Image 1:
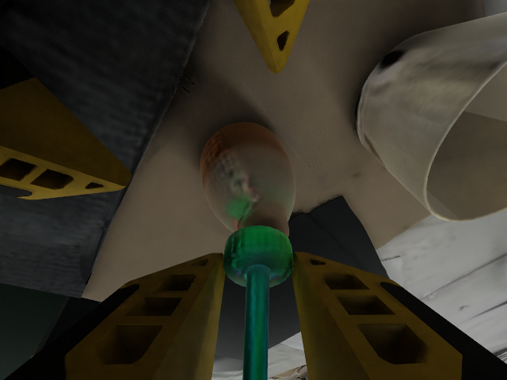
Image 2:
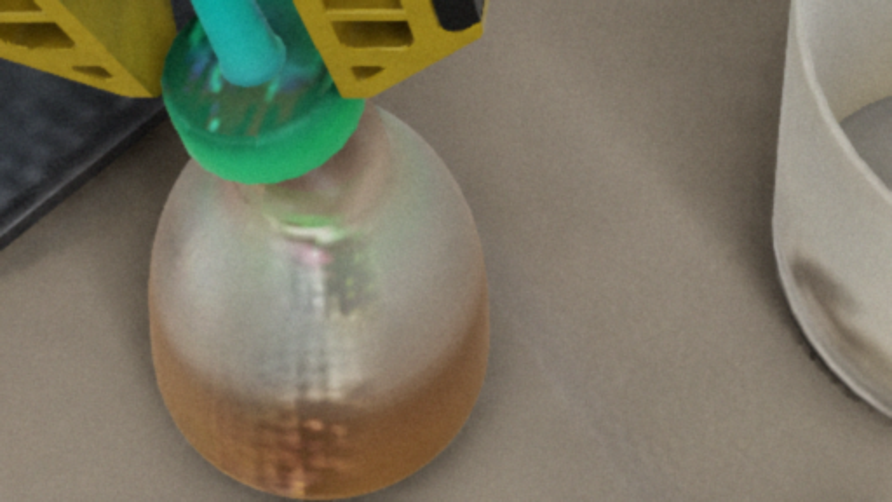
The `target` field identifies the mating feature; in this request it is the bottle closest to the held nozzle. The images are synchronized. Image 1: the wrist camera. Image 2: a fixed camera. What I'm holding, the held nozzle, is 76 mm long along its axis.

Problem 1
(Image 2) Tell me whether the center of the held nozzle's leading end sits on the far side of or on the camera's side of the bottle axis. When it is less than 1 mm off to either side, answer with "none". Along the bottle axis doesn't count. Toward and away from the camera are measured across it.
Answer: Far side

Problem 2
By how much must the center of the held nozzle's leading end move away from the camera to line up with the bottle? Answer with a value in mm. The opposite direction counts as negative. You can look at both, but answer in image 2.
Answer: -2

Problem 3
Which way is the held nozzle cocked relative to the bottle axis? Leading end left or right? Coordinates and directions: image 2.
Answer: Right

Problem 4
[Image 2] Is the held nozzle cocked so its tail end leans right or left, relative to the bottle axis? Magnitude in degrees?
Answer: Left, 11°

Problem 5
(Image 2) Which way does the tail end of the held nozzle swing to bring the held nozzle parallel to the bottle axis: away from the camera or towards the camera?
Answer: Towards

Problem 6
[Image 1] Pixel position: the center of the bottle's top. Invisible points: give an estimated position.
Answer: (266, 237)

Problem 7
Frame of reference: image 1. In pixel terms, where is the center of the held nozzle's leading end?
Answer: (258, 247)

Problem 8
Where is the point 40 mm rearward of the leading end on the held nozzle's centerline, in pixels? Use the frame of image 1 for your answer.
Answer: (259, 345)

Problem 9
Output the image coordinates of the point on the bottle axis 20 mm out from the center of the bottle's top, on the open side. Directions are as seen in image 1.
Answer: (277, 271)

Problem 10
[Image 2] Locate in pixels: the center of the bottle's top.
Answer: (308, 129)

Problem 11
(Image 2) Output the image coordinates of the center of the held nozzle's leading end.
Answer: (272, 104)

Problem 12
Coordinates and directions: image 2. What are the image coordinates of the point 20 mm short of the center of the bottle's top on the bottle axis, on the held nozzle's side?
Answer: (303, 60)

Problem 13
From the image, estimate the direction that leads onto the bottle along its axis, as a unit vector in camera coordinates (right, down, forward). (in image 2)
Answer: [-0.02, 0.48, 0.87]

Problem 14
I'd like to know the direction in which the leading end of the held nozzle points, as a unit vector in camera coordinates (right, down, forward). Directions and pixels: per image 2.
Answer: [0.16, 0.49, 0.86]

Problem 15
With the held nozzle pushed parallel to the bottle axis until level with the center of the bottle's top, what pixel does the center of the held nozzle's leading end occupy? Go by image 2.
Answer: (274, 124)

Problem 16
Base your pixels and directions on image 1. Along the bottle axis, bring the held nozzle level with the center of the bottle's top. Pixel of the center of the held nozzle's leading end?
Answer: (255, 238)

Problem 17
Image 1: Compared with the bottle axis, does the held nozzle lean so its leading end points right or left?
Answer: Right

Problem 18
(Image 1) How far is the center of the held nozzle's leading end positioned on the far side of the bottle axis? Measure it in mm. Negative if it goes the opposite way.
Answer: -1

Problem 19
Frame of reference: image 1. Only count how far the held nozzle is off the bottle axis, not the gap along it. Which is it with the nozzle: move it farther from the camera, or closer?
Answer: Move it farther from the camera, 1 mm.
